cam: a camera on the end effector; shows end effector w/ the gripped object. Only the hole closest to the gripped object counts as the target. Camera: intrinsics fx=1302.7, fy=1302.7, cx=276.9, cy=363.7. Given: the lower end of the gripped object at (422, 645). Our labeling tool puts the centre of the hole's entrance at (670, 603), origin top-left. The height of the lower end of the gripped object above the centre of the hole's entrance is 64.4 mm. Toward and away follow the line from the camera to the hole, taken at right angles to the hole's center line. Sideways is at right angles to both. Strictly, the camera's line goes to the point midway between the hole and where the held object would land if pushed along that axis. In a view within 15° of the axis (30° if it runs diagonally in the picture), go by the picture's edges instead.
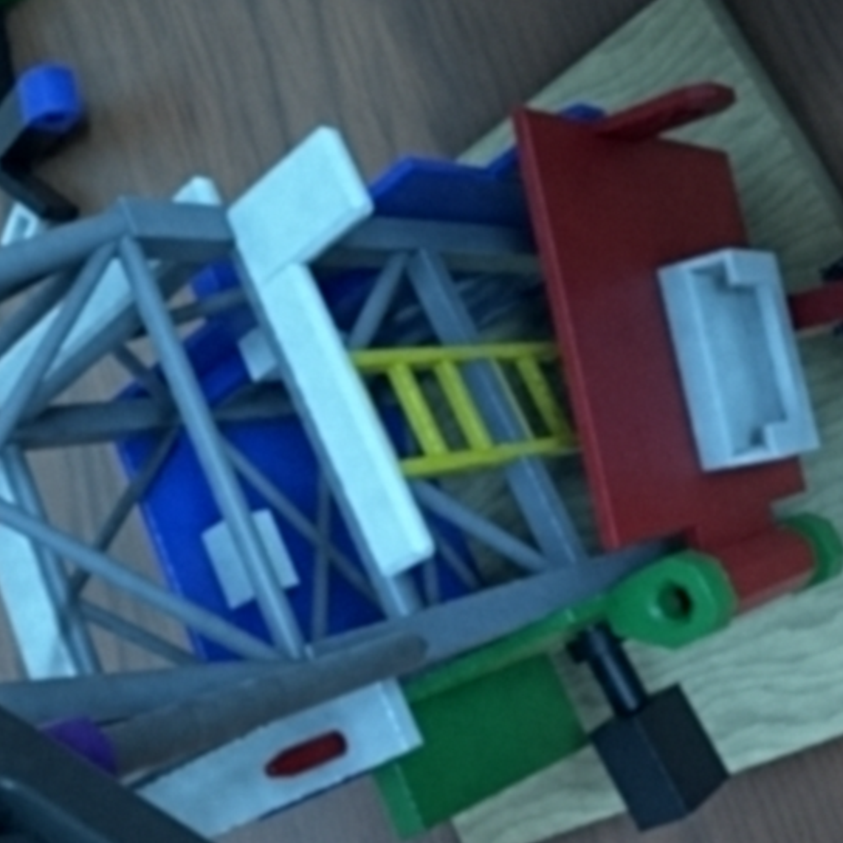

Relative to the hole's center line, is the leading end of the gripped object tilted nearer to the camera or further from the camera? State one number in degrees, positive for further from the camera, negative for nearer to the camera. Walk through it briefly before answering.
If it were straight, the gripped object would be seen about 38° from end-on
It's seen about 29° from end-on
Its rear end leans 38 - 29 = 9° nearer to the camera, so its leading end points further from the camera
So: 9
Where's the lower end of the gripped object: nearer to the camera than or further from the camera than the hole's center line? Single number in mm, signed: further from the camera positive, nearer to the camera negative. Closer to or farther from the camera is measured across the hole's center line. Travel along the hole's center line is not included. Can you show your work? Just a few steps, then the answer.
Leading end at (422, 645), hole at (670, 603)
Gap along the axis ≈ 64.4 mm
Pushed straight in, it lands at (614, 580)
Its miss has a component of 43.0 px further from the camera
Scale that way ≈ 4.65 px/mm
Offset = 43.0 / 4.65 = 9.2 mm
So: 9.2
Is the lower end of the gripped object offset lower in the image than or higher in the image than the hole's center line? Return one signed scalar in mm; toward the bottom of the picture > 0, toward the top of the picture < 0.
-7.7
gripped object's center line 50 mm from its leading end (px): (242, 708)
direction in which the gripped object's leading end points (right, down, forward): [0.55, 0.02, 0.83]
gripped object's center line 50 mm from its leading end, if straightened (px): (199, 720)
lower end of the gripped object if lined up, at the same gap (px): (485, 676)
